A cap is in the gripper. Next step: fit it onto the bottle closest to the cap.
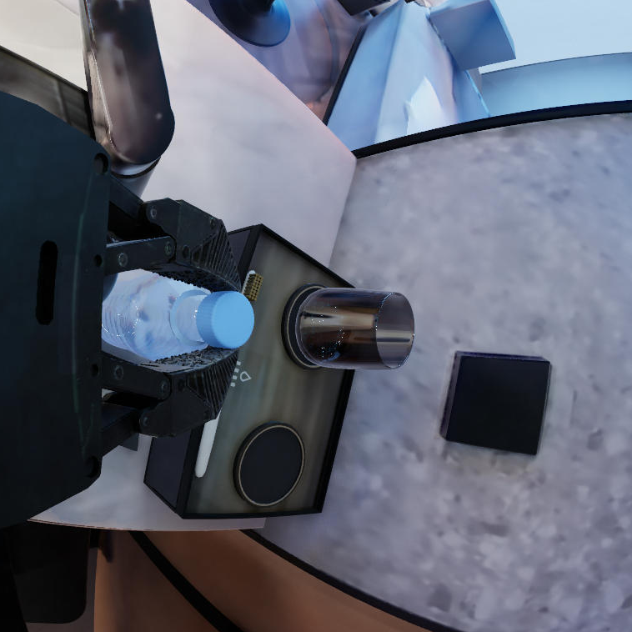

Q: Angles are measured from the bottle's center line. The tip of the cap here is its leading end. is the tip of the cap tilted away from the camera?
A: no
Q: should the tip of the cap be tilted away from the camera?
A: yes
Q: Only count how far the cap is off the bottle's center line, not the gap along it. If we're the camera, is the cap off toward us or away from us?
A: away from us
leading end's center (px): (218, 319)
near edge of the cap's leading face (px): (195, 318)
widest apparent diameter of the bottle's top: 47 px
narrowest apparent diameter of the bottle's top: 39 px
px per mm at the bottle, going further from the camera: 1.6
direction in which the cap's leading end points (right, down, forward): [-0.84, -0.01, 0.54]
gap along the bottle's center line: 3.6 mm
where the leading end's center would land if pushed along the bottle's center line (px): (214, 319)
